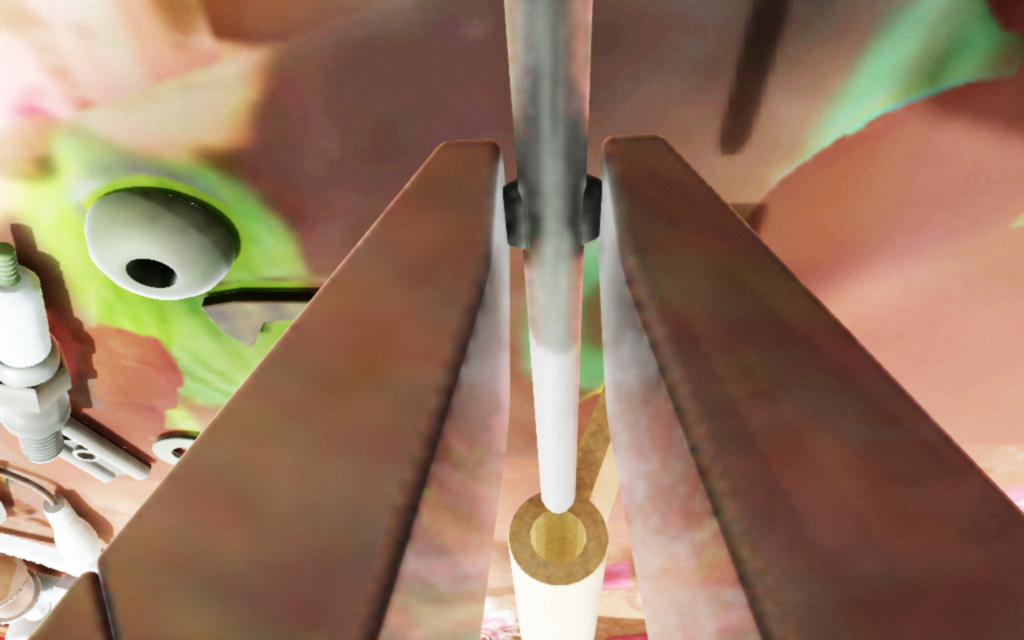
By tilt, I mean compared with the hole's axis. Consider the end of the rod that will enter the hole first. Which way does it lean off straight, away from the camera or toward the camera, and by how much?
Away from the camera, 4.4°
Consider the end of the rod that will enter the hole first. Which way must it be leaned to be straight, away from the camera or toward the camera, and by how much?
Toward the camera, 4.4°
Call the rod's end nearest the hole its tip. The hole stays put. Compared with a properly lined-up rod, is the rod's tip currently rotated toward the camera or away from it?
The tip is rotated 4.4° away from the camera.
